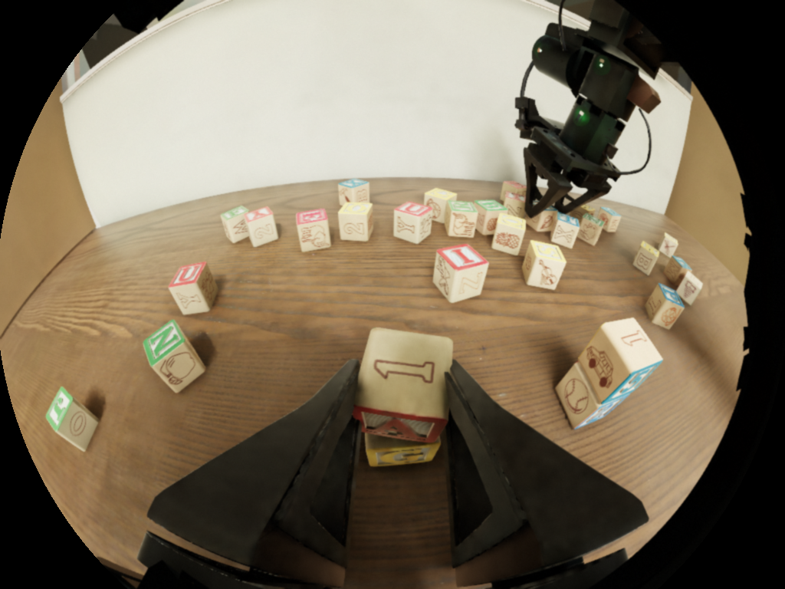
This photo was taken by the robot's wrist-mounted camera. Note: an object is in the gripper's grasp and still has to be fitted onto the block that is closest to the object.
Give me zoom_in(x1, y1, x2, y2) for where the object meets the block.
zoom_in(350, 370, 490, 510)
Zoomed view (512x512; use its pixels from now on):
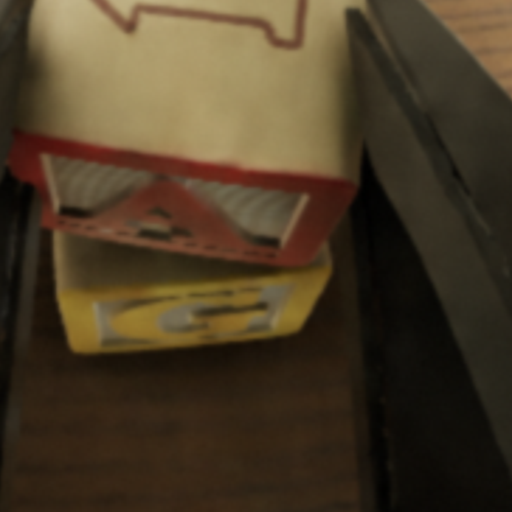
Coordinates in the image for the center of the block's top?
[182, 160]
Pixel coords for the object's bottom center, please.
[189, 124]
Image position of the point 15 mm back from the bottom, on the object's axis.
[196, 70]
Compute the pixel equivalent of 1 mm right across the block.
8.8
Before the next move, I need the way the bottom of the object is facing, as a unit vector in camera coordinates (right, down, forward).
[-0.02, 0.70, 0.71]
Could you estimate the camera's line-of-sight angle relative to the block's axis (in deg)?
24 degrees
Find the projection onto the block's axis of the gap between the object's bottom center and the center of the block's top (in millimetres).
4.0 mm
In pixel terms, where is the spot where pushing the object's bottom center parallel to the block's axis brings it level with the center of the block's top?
[187, 140]
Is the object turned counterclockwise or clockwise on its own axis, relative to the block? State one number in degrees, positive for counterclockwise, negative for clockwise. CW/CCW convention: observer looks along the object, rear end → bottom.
-15
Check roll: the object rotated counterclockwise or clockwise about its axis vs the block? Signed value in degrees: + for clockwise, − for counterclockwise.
+15
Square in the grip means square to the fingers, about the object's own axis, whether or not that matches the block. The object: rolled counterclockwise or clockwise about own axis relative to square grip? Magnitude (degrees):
clockwise, 9 degrees
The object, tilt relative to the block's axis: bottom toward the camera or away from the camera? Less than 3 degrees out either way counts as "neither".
away
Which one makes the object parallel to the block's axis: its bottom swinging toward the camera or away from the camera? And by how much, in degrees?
toward, 5 degrees
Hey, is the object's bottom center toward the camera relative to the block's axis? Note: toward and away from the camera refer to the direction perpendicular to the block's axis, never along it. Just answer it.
no
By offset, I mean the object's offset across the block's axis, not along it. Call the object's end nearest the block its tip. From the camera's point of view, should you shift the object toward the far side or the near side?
The near side
